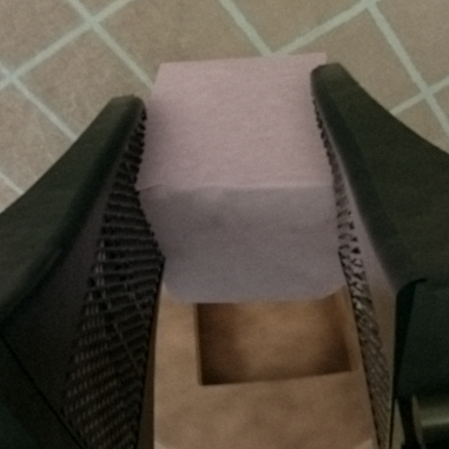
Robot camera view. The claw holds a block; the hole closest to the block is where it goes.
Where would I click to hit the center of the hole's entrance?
(268, 312)

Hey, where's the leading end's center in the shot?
(262, 233)

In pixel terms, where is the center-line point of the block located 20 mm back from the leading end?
(247, 163)

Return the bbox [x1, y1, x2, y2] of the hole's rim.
[190, 245, 360, 386]

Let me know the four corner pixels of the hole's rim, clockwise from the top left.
(190, 259), (334, 245), (360, 369), (191, 386)

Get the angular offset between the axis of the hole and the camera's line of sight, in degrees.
34

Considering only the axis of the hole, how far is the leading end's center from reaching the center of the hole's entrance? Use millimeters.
29.4 mm

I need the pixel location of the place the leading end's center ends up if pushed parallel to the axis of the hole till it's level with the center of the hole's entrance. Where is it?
(267, 312)

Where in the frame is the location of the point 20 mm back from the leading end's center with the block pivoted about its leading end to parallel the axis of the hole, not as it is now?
(258, 163)

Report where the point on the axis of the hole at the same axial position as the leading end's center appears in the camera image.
(264, 234)

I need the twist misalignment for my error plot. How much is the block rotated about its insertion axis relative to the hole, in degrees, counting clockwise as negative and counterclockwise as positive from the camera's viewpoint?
-9°

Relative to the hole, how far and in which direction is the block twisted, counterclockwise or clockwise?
It's twisted 9° clockwise.

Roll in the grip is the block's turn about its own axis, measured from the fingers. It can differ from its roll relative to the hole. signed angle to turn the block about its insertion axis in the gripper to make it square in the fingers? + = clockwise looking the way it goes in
-8°

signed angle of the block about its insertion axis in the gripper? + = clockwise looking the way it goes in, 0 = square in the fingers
+8°

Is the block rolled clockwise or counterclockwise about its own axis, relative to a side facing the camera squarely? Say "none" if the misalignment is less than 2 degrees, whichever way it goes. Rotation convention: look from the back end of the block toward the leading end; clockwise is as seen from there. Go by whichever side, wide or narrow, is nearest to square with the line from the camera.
clockwise

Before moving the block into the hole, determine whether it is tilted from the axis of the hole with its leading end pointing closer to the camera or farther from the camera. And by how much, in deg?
1 degree closer

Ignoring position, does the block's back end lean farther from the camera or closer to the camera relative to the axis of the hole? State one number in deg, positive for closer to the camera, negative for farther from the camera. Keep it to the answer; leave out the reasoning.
-1

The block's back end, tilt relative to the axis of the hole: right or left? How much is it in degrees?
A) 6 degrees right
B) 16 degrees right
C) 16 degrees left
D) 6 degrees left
D

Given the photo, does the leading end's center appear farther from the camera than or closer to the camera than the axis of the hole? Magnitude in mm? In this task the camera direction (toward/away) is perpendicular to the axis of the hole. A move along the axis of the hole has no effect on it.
0.1 mm farther

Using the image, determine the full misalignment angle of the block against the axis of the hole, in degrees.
6
